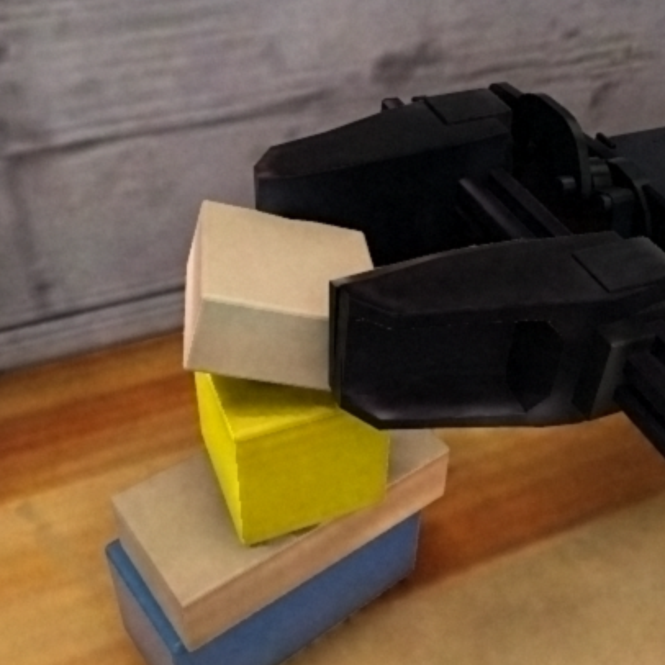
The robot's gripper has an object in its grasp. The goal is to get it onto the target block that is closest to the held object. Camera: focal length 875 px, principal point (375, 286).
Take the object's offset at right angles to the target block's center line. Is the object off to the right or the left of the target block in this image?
The left
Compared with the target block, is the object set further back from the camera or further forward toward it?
Further back
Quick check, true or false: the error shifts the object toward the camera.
False
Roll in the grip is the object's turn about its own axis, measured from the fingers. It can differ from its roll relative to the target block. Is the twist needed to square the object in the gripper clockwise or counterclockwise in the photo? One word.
counterclockwise
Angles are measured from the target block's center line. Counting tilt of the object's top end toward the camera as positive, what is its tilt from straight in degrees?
-5°
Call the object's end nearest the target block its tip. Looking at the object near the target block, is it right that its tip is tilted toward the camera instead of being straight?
Yes
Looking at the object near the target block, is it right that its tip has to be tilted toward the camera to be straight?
No
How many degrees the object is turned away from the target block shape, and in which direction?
15° clockwise
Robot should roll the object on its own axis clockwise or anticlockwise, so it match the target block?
anticlockwise
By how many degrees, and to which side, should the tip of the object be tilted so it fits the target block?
16° to the right
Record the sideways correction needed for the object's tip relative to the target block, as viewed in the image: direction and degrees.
Right, 16°
